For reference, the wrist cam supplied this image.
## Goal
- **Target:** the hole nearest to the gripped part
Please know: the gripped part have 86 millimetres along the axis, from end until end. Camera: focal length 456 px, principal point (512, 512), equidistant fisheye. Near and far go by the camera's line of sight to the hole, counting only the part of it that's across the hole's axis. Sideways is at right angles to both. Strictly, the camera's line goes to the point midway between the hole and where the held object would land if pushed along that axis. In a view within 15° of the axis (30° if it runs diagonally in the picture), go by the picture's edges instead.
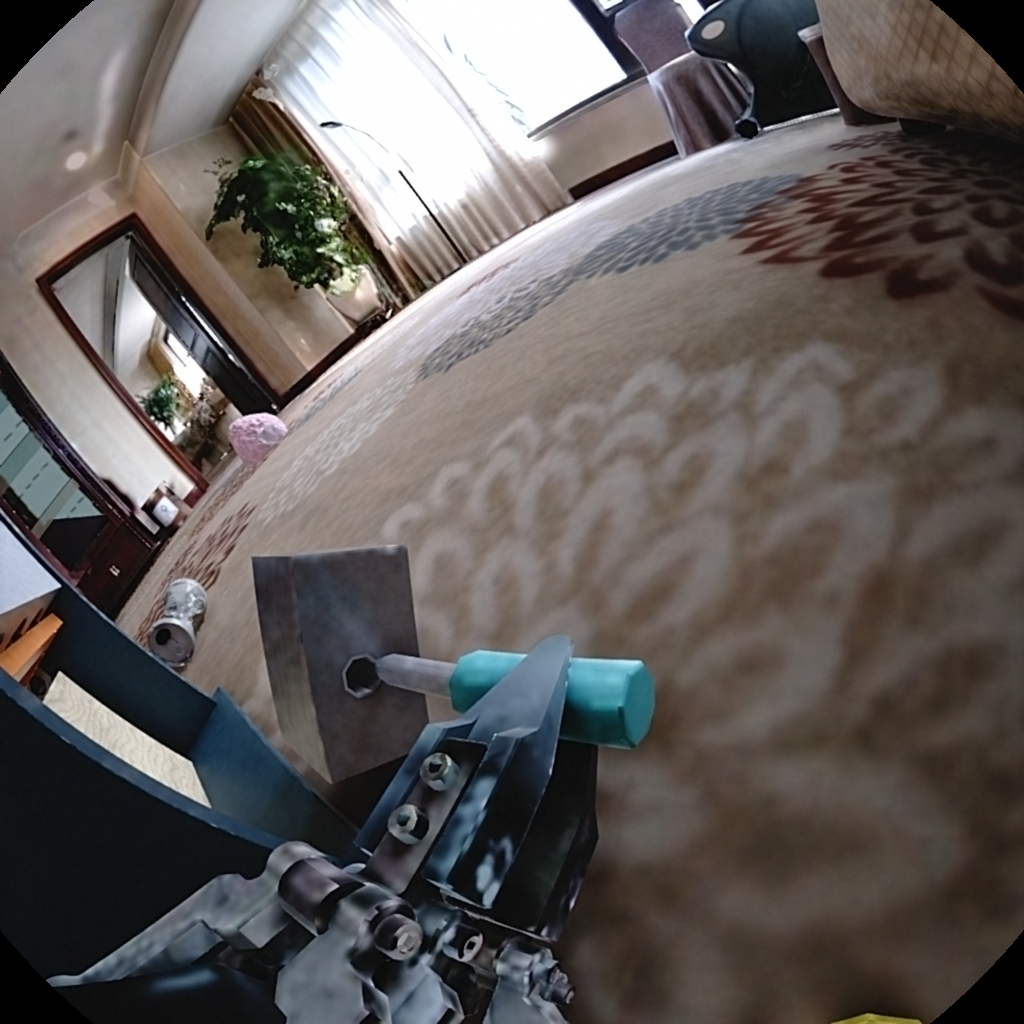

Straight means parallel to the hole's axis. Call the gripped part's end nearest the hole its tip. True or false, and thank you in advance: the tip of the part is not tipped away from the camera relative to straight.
True
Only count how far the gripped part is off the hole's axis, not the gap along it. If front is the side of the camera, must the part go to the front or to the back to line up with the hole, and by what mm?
To the front, 3.9 mm.
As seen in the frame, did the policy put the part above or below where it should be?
Above
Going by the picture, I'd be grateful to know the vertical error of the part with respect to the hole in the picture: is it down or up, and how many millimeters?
Up, 4.8 mm
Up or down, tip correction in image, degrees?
Up 4°
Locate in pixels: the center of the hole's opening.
(362, 675)
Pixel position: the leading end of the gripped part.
(380, 666)
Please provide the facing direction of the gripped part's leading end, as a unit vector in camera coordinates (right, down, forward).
[-0.79, 0.12, 0.61]
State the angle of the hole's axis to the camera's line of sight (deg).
31°
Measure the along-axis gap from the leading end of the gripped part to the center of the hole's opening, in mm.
1.8 mm
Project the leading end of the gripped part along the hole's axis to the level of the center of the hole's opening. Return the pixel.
(377, 665)
